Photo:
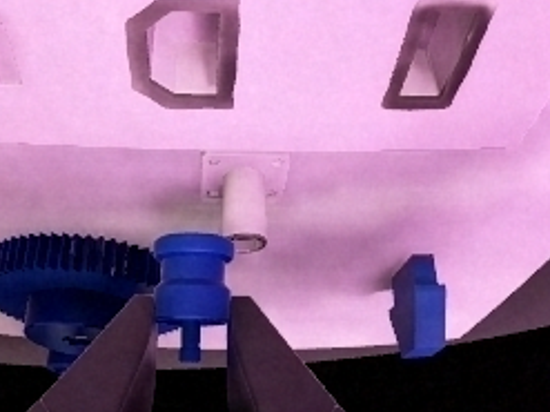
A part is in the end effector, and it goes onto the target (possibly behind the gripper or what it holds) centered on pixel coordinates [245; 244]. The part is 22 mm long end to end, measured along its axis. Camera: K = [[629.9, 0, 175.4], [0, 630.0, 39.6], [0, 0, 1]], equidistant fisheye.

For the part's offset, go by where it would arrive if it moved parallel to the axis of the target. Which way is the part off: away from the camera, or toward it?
toward
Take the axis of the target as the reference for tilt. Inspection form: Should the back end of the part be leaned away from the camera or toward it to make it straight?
The back end should be leaned 10° toward the camera.
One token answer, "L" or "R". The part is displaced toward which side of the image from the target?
L
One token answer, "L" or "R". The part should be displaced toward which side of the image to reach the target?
R
